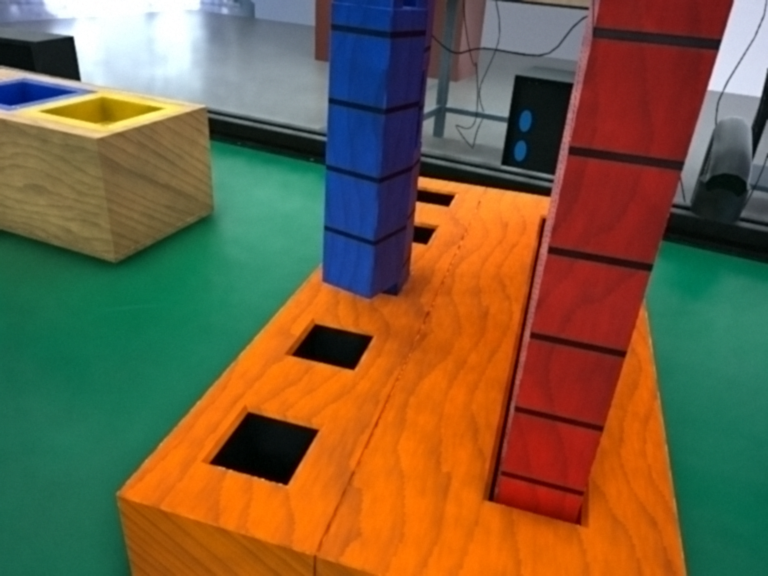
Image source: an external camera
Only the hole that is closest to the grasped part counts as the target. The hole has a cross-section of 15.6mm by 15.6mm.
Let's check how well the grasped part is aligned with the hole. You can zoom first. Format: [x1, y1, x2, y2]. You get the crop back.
[140, 40, 560, 460]
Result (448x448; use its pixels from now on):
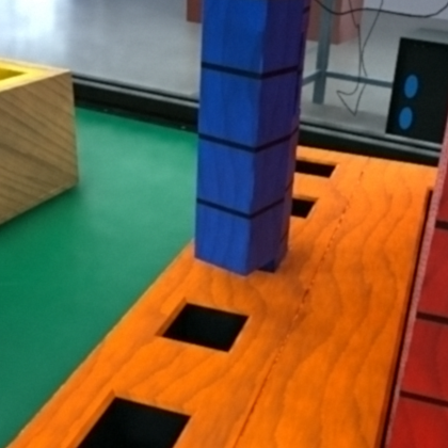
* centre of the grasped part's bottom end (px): x=237, y=257
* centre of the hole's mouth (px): x=206, y=322
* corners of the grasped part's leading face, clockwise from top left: x=193, y=258, x=229, y=238, x=279, y=256, x=245, y=278
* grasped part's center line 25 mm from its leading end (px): x=244, y=149
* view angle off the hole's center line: 56.0 degrees
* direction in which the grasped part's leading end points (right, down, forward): [-0.08, 0.89, 0.45]
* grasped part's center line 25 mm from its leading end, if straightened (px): x=242, y=150
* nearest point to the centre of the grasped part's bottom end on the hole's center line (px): x=208, y=274
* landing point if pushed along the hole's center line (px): x=234, y=304

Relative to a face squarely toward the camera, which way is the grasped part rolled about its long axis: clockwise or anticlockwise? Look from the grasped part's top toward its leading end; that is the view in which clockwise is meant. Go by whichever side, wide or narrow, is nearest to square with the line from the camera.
clockwise

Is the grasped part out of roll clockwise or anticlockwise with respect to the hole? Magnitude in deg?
16.4 degrees clockwise

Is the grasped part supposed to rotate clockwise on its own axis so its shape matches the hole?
no

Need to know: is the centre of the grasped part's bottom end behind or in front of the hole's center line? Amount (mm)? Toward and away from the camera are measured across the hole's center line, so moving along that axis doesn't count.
8.2 mm behind

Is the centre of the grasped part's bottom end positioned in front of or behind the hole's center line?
behind

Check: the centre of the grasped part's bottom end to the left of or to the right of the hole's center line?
right

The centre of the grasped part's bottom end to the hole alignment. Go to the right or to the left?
left

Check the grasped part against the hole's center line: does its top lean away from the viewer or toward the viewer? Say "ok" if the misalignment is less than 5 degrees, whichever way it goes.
ok

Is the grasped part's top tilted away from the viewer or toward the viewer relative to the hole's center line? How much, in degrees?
1.8 degrees away

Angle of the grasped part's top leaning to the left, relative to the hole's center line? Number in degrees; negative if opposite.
-0.7
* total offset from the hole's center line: 10.2 mm
